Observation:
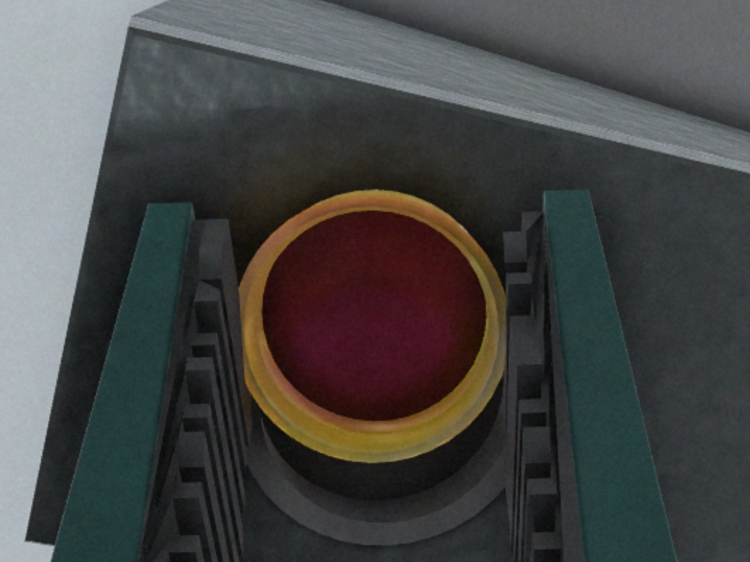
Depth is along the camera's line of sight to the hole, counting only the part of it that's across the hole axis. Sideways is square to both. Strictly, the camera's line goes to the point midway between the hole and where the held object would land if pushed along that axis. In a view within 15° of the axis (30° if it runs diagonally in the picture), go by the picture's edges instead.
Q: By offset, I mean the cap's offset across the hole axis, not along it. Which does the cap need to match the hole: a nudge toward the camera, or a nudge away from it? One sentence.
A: It needs a nudge away from the camera.
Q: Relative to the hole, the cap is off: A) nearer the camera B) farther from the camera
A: A
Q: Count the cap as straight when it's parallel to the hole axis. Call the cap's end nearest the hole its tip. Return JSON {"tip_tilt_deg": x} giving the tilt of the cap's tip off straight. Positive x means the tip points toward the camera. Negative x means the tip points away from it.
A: {"tip_tilt_deg": -6.1}
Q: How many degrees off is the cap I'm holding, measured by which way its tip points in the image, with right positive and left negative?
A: 8.0°
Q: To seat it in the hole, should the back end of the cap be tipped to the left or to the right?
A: right
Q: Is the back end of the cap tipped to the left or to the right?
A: left
